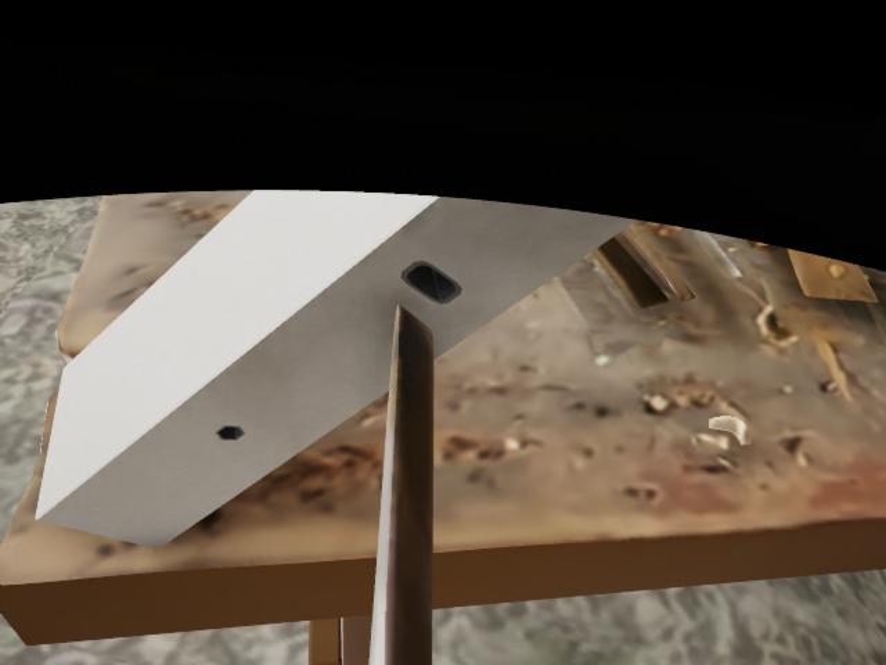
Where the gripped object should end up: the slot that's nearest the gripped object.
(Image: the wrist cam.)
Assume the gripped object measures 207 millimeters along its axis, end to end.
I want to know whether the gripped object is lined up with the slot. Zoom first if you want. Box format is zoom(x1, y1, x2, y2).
zoom(230, 220, 540, 530)
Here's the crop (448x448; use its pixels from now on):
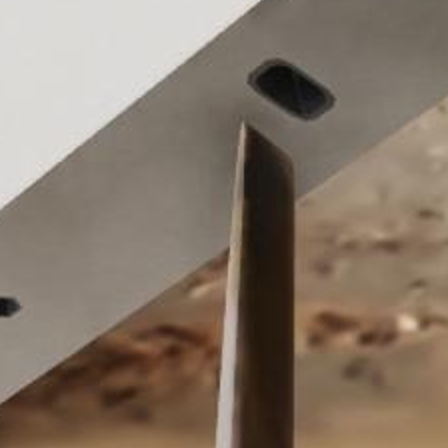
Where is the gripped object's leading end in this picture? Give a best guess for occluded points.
[268, 141]
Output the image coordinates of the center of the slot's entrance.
[292, 90]
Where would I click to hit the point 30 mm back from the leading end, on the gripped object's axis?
[258, 359]
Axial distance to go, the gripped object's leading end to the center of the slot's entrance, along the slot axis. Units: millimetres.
8.0 mm
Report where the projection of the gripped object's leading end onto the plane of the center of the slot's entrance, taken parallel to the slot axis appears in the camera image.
[258, 94]
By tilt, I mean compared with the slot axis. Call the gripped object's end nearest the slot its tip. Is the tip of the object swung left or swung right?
It's swung right.
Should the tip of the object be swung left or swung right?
It should be swung left.
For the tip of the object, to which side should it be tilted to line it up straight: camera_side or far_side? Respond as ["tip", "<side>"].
["tip", "camera_side"]
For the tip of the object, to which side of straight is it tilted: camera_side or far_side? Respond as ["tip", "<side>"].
["tip", "far_side"]
